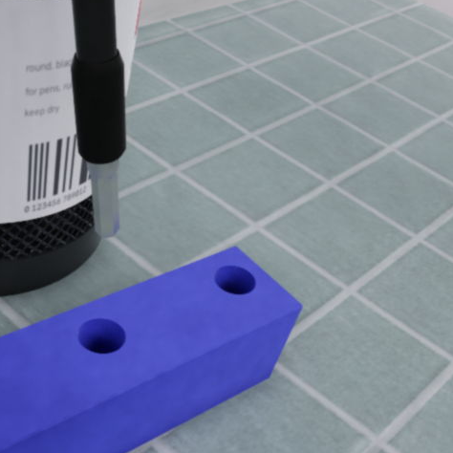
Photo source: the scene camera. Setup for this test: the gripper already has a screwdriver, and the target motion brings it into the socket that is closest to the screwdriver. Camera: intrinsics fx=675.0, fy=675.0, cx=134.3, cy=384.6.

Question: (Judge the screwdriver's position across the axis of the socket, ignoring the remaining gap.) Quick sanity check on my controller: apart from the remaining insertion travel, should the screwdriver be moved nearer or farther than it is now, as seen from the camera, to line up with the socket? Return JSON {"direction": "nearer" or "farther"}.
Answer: {"direction": "farther"}
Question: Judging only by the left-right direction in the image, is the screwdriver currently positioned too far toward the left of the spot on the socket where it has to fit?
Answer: Yes
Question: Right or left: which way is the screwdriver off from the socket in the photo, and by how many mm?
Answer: Left, 2.0 mm
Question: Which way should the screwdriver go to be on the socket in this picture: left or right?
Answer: right
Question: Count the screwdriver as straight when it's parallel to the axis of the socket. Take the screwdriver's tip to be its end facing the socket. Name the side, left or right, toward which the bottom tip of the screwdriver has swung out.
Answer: right
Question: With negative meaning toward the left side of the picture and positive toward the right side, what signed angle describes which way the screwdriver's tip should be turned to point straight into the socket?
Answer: -10.5°
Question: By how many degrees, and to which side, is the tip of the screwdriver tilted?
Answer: 10.5° to the right
